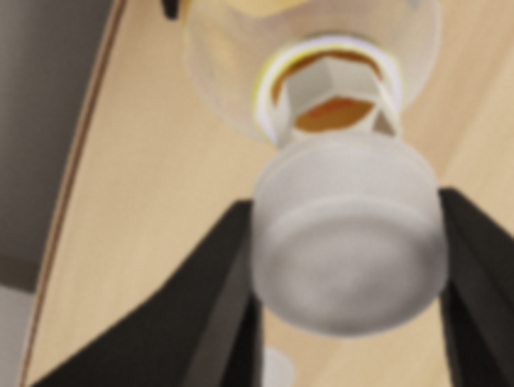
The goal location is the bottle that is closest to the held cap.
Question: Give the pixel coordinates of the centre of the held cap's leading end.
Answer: [346, 207]

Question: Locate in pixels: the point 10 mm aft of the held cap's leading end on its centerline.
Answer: [348, 250]

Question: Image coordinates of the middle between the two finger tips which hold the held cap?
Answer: [346, 224]

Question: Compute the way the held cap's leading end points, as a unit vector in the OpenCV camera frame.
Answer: [-0.02, -0.42, 0.91]

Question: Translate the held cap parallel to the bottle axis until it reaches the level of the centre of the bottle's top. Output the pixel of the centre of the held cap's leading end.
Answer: [324, 122]

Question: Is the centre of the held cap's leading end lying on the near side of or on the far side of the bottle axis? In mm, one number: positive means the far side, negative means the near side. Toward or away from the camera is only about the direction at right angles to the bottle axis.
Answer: -5.5

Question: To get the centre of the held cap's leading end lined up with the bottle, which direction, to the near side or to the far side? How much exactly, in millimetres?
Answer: Far side, 5.5 mm

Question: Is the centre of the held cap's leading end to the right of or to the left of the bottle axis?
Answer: Left

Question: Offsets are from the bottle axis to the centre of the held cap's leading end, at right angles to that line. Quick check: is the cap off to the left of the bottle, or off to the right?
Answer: It's off to the left.

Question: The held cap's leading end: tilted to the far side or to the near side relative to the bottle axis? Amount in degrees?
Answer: Far side, 1.5 degrees
